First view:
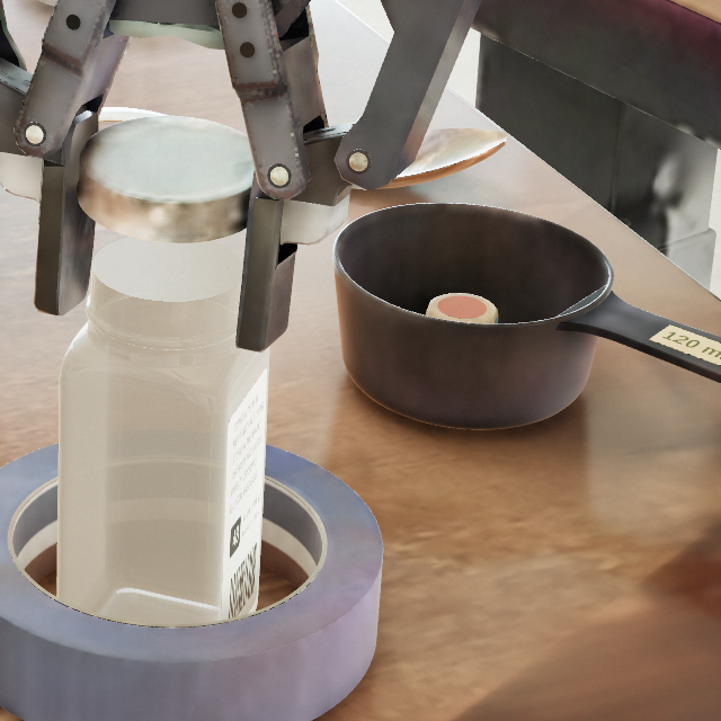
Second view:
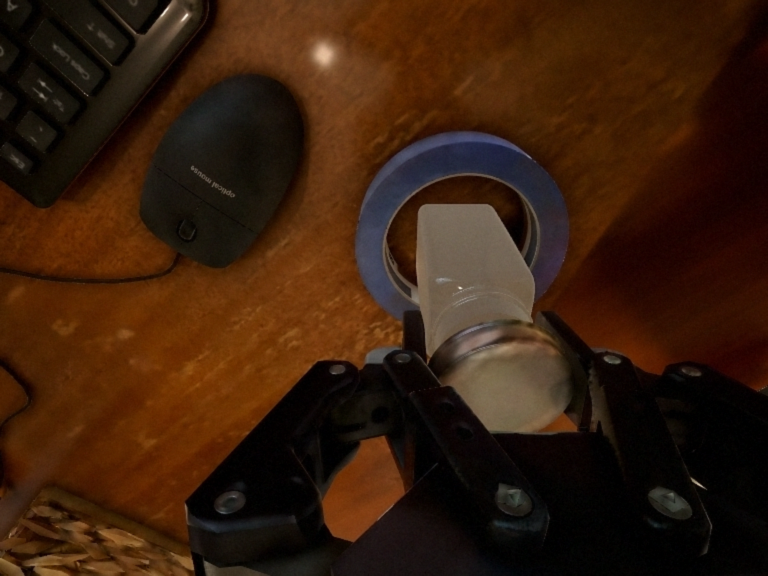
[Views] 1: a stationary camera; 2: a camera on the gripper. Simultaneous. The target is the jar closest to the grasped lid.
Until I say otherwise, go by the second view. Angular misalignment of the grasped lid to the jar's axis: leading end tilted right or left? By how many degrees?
1 degree left
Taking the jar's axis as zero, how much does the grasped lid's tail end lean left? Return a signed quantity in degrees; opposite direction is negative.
-1
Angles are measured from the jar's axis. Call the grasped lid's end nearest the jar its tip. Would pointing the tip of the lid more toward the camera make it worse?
Yes
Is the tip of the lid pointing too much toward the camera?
Yes
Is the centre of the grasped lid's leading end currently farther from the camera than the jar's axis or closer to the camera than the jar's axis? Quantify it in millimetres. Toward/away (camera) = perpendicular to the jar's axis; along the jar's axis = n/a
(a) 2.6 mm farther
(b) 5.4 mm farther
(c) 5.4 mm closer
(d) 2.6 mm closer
c
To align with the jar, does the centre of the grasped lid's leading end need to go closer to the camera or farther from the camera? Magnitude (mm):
5.4 mm farther
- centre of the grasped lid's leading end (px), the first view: (172, 197)
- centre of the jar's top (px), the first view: (168, 265)
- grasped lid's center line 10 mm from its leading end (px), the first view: (173, 159)
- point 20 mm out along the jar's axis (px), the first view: (170, 189)
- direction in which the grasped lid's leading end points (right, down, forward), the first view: [-0.07, 0.84, 0.53]
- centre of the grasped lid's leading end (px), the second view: (494, 372)
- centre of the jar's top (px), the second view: (487, 354)
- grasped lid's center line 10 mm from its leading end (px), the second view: (501, 396)
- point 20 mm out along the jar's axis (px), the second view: (499, 394)
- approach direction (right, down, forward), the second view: [0.02, -0.51, 0.86]
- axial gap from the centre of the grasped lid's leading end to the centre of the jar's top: 15.6 mm
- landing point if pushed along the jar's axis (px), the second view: (485, 343)
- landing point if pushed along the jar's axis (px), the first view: (170, 255)
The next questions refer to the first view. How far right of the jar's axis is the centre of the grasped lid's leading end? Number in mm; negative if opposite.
0.4
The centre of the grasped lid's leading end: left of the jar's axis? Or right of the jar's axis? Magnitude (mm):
0.4 mm right
